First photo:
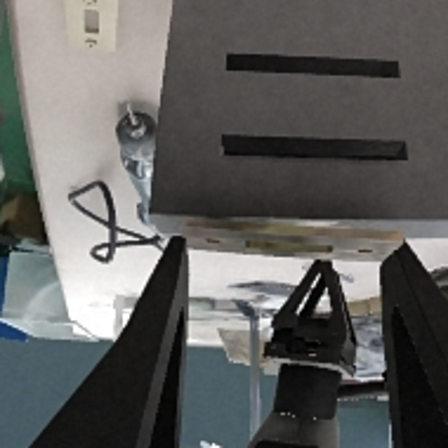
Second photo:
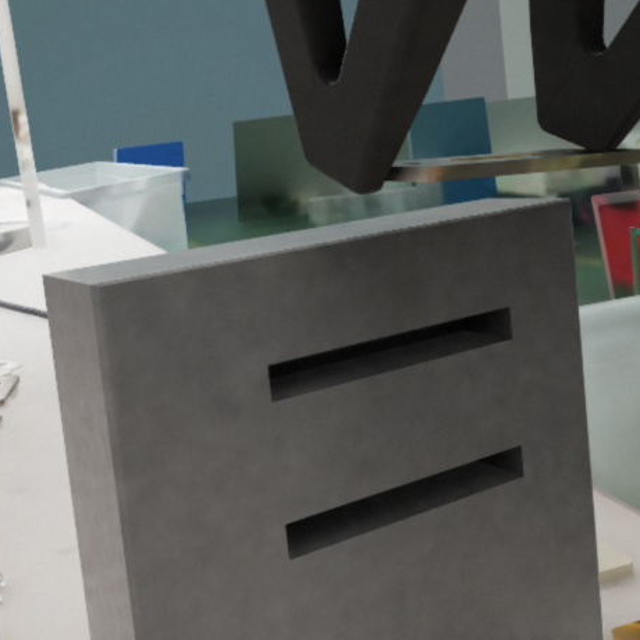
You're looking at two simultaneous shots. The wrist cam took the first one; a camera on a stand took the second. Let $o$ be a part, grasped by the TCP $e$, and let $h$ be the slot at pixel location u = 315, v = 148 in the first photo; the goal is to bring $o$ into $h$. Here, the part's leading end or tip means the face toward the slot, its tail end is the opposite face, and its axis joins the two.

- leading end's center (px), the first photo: (286, 253)
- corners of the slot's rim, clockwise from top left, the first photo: (221, 134), (406, 140), (407, 160), (220, 154)
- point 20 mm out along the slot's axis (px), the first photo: (326, 116)
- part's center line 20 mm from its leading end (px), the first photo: (292, 230)
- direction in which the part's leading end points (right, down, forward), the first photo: [-0.05, 0.49, 0.87]
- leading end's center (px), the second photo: (450, 163)
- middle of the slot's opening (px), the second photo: (399, 351)
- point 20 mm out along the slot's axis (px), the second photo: (487, 370)
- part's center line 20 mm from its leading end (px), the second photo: (550, 163)
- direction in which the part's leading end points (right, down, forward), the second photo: [-0.49, -0.07, 0.87]
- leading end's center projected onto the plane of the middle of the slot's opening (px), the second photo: (420, 164)
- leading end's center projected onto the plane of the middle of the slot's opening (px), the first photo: (284, 258)

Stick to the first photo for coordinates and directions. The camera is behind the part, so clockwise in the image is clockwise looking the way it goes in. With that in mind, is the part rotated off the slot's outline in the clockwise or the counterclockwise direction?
It's rotated off in the clockwise direction.

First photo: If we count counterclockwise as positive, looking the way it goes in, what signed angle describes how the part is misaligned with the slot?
-3°

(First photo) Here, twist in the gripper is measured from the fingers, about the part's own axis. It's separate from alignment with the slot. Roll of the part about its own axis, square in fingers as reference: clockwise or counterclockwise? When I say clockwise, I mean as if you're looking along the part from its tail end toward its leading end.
clockwise

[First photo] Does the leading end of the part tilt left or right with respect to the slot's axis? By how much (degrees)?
right, 2 degrees

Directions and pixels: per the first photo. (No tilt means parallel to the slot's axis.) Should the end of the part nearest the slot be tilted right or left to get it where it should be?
left

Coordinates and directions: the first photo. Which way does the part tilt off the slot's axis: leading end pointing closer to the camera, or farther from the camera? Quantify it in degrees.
closer, 2 degrees

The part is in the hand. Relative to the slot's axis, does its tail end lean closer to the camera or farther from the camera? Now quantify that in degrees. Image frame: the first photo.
farther, 2 degrees

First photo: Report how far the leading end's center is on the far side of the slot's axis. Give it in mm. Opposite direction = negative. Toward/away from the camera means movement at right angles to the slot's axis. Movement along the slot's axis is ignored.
-31

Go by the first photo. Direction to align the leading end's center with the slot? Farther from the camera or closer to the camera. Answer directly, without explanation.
farther
